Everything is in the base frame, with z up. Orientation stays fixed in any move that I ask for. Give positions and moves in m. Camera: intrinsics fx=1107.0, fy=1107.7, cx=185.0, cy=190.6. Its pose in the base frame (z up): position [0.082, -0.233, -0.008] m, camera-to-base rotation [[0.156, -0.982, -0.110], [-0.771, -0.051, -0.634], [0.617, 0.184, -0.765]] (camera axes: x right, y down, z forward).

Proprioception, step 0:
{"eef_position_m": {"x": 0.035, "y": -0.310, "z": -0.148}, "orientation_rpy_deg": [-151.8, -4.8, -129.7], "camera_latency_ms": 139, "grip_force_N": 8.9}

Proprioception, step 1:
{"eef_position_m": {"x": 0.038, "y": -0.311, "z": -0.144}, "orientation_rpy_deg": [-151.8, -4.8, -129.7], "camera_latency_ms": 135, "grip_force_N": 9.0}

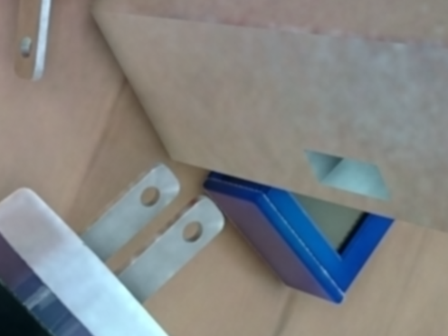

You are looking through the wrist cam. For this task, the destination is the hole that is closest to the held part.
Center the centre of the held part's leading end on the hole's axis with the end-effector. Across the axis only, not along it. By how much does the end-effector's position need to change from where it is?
{"x": -0.008, "y": -0.008, "z": 0.008}
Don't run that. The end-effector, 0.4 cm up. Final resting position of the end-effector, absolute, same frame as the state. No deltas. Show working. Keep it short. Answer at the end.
Now at {"x": 0.038, "y": -0.311, "z": -0.144}
Move by {"x": 0.000, "y": 0.000, "z": 0.004}
x: 0.038 + 0.000 = 0.038
y: -0.311 + 0.000 = -0.311
z: -0.144 + 0.004 = -0.140
Answer: {"x": 0.038, "y": -0.311, "z": -0.140}
